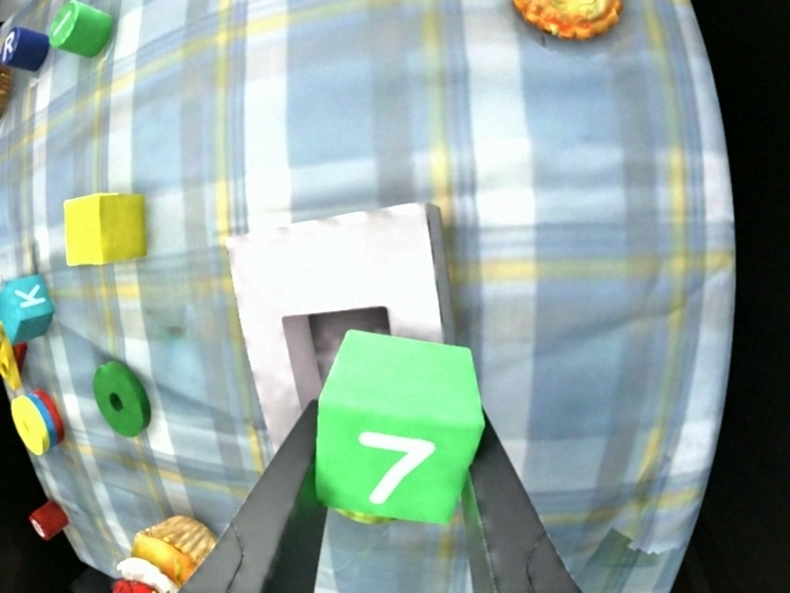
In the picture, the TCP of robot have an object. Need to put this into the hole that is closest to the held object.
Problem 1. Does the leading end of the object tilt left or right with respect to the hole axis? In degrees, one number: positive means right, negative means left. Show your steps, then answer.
Leading end at (400, 389)
30 mm back along its center line: (391, 472)
If it were straight, that would be at (371, 451)
The difference has a component of 18.5 px right
At about 5.14 px/mm, that's 18.5 / 5.14 = 3.6 mm
Its back end leans asin(3.6 / 30) = 7° that way, so its leading end points left
=> -7
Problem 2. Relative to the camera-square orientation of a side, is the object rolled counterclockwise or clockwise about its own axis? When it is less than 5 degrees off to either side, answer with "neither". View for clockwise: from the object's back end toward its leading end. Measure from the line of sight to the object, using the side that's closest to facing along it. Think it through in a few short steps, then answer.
Across its leading end, its midline runs from (342, 380) to (458, 397)
Square to the camera, that would run from (342, 382) to (458, 395)
So it's rolled about 3° clockwise
=> neither
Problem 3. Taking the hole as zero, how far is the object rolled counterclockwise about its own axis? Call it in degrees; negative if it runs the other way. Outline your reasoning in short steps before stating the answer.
Across its leading end, its midline runs from (342, 380) to (458, 397)
Matched to the hole, that would run from (344, 395) to (459, 382)
So it's rolled about 18° clockwise
=> -18
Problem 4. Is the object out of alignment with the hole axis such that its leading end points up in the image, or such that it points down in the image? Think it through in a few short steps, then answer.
Leading end at (400, 389)
30 mm back along its center line: (391, 472)
If it were straight, that would be at (371, 451)
The difference has a component of 20.8 px down in the image
At about 4.23 px/mm, that's 20.8 / 4.23 = 4.9 mm
Its back end leans asin(4.9 / 30) = 9° that way, so its leading end points up in the image
=> up
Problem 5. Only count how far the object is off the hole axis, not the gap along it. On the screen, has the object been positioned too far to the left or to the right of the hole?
It has been positioned too far to the right.
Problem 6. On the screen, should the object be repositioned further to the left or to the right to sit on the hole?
It should be repositioned further to the left.
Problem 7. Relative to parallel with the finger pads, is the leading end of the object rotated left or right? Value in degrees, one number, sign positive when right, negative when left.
0
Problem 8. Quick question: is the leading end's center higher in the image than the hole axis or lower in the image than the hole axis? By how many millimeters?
lower, 2.2 mm
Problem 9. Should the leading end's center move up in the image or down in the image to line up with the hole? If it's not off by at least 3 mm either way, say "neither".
neither
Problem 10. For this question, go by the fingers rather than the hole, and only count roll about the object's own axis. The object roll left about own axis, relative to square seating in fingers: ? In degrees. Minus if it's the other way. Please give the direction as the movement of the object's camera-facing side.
-10
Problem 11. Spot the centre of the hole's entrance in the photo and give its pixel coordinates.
(341, 365)
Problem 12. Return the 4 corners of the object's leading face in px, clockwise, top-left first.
(347, 327), (471, 347), (446, 441), (338, 424)
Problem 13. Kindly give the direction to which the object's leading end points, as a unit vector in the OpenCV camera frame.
[0.07, -0.34, 0.94]
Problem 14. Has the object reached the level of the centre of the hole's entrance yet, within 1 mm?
no
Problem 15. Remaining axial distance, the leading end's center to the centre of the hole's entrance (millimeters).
8.2 mm
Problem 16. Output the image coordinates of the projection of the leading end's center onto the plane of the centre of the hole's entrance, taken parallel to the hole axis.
(405, 377)
